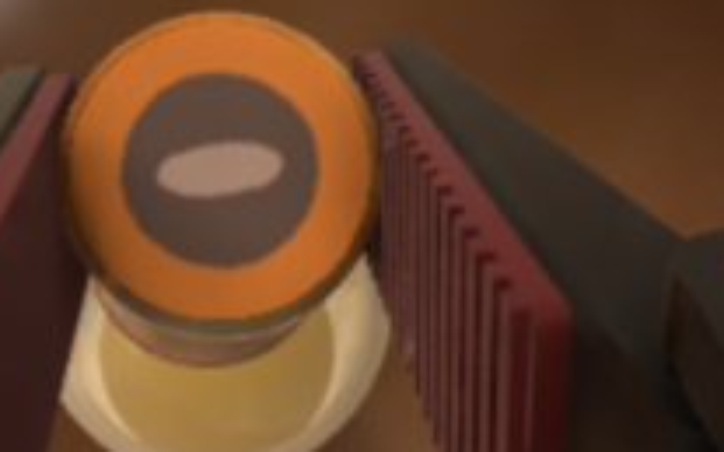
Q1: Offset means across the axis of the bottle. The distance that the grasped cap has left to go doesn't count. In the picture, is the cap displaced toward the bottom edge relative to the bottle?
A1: Yes

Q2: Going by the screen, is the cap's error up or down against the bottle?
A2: The error is down on the screen.

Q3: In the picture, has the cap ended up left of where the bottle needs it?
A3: No

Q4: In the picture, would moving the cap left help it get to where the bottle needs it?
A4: Yes

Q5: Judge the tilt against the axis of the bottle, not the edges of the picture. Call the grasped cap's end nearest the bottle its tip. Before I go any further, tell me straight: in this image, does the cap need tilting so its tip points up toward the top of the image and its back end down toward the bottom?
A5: No
